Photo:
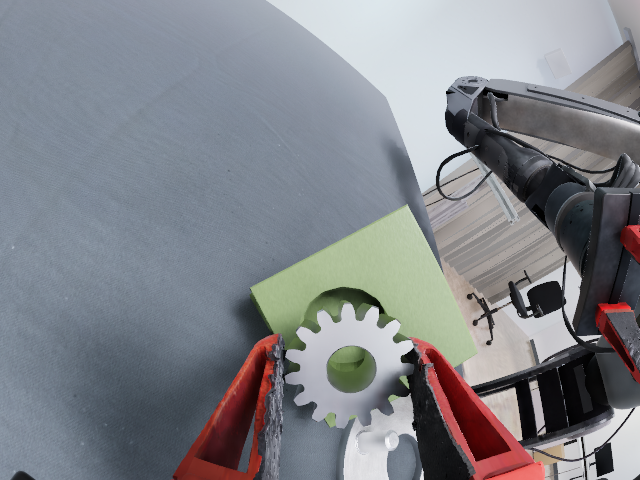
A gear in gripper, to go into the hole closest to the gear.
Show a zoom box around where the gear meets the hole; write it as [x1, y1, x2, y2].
[280, 250, 460, 430]
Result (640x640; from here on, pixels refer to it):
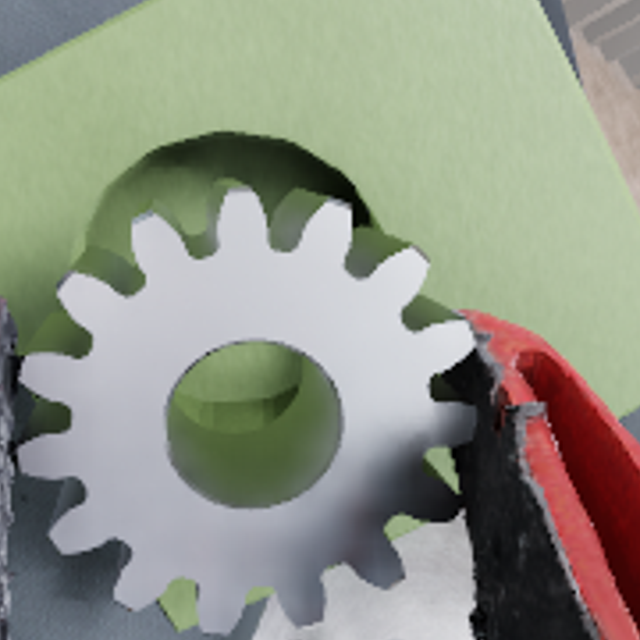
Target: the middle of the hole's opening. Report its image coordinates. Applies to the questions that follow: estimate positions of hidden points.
(230,292)
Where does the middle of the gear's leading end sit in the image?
(235,367)
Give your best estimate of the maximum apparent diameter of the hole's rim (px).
323 px
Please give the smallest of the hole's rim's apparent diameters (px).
307 px
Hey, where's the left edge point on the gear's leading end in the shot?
(42,366)
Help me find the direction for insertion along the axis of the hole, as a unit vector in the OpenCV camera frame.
[0.09, 0.05, 0.99]
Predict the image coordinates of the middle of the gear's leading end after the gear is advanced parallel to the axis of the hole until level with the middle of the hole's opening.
(234,308)
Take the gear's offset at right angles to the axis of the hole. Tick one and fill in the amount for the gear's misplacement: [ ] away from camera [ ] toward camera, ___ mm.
Away from camera, 2.3 mm
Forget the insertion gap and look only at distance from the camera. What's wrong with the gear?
Too far from the camera.
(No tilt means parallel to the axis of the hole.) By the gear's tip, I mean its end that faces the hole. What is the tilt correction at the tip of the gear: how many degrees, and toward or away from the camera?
7° toward the camera
